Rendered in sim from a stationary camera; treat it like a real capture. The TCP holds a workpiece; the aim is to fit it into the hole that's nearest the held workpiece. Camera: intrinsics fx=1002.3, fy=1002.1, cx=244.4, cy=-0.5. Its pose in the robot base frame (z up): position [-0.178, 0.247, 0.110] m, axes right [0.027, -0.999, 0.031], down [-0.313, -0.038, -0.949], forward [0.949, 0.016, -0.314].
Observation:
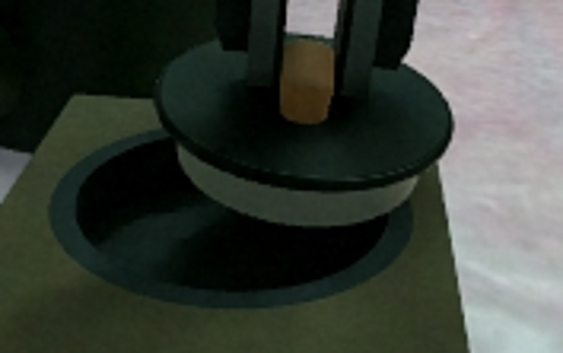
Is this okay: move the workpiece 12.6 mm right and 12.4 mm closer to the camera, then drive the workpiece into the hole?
Not yet. That move goes the wrong way. Tilt the workpiece's tail end 3 degrees left and 5 degrees farther from the camera, pivoting on its leading end. Shift the workpiece 12.6 mm left and 12.4 mm closer to the camera. Then slide it straight in.

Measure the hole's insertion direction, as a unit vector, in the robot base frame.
[0.00, 0.00, -1.00]

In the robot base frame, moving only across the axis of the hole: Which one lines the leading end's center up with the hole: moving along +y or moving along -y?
+y

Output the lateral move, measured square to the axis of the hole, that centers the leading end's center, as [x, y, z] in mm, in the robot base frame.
[-12.2, 12.7, 0.0]

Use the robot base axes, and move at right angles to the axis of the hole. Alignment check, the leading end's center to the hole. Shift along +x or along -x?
-x

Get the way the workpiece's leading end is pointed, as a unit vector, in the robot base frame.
[0.09, 0.05, -0.99]

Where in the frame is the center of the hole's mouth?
[231, 200]

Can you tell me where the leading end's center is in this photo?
[297, 154]

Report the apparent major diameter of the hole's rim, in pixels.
313 px

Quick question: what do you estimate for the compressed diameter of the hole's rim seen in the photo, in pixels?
159 px

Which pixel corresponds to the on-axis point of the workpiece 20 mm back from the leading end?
[307, 67]

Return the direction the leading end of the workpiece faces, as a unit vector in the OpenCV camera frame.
[-0.08, 0.91, 0.40]

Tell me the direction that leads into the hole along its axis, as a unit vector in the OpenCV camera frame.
[-0.03, 0.95, 0.31]

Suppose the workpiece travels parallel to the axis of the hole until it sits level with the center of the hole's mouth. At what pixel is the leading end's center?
[296, 172]

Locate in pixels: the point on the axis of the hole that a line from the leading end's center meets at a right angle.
[232, 181]
